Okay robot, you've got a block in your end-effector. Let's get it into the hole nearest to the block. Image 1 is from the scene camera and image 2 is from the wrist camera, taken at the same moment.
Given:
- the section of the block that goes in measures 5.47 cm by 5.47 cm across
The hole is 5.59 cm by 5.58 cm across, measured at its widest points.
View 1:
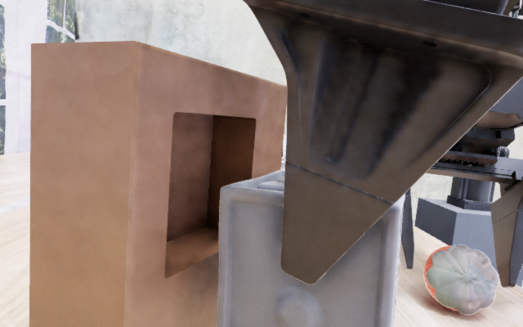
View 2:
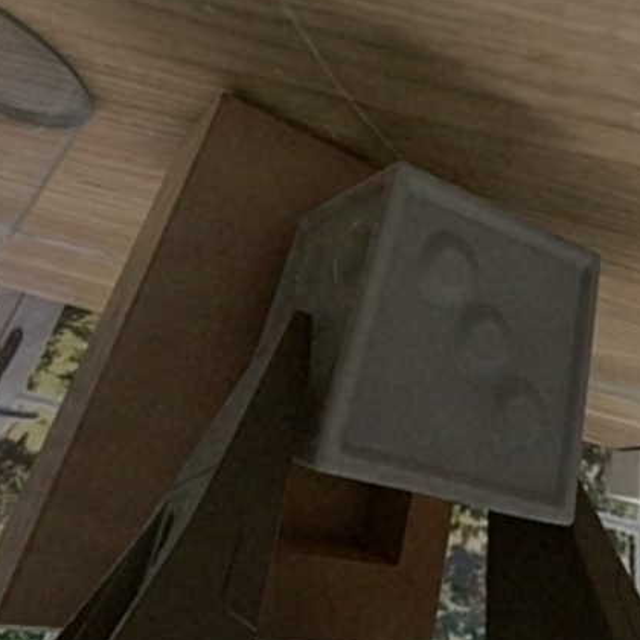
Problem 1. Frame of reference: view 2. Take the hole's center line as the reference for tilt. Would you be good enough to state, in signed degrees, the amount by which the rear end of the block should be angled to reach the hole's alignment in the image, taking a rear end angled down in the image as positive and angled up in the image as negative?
-2°
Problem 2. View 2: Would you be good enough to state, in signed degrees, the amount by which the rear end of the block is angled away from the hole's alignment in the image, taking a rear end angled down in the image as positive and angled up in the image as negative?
+2°
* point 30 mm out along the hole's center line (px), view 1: [287, 200]
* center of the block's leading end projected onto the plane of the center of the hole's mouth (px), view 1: [222, 236]
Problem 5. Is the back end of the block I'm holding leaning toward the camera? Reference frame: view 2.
Yes.
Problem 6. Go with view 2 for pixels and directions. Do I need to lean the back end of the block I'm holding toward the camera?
No.
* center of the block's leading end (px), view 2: [363, 345]
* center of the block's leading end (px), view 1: [250, 244]
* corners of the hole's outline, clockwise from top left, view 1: [173, 111], [256, 118], [246, 237], [164, 279]
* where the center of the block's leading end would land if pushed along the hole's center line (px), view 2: [339, 347]
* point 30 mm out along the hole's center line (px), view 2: [398, 444]
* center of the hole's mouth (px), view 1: [217, 186]
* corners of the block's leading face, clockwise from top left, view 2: [300, 213], [466, 279], [426, 477], [226, 433]
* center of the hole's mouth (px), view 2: [337, 434]
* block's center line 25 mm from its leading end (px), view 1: [311, 254]
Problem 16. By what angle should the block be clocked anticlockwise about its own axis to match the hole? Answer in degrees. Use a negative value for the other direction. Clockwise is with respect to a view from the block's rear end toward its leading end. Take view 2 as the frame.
0
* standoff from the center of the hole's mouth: 14 mm
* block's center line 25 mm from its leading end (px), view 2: [409, 344]
